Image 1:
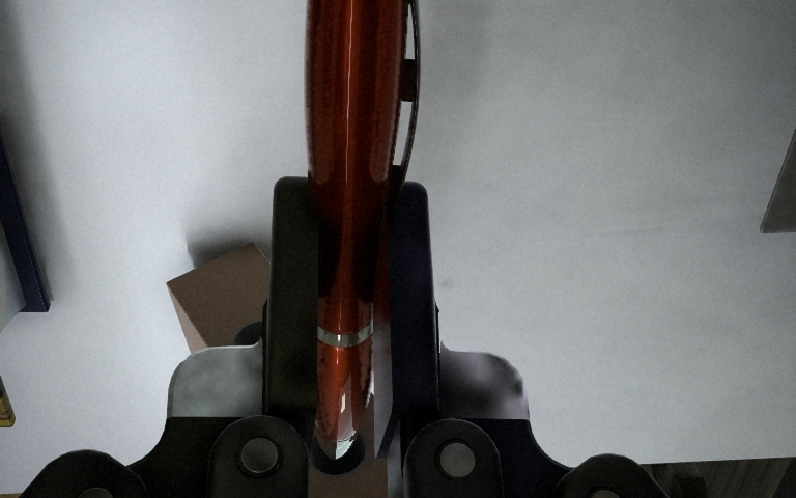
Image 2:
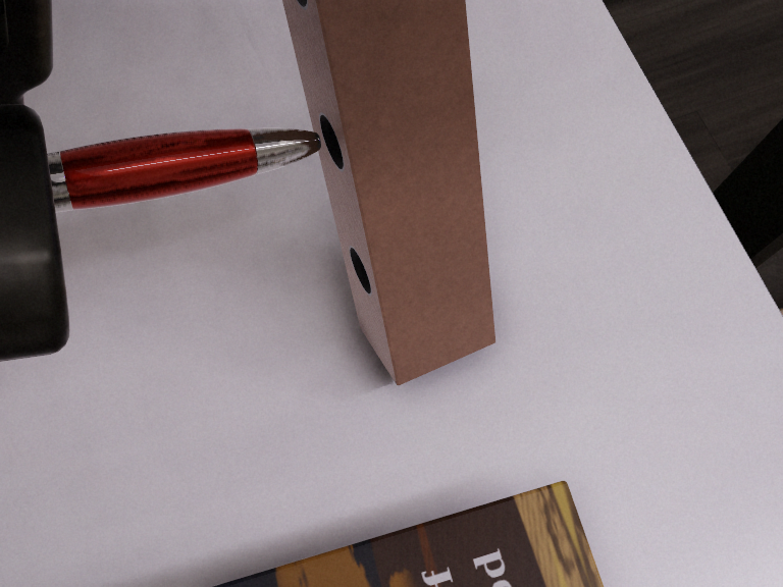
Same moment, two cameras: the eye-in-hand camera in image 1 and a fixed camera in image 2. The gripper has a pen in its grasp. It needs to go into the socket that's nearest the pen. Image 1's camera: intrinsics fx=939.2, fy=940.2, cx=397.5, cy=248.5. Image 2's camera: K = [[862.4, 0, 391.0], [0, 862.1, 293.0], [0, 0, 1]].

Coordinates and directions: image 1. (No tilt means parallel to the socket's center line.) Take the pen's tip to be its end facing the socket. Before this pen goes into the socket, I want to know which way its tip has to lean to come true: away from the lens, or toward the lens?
Toward the lens

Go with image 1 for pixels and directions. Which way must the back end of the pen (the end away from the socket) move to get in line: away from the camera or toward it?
Away from the camera

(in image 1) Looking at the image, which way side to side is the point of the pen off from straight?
Left

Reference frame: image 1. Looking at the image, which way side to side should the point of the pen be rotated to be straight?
Right

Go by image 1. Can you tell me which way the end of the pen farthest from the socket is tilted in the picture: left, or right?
Right

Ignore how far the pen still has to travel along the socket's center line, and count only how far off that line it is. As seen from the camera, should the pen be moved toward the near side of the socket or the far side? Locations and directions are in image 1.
far
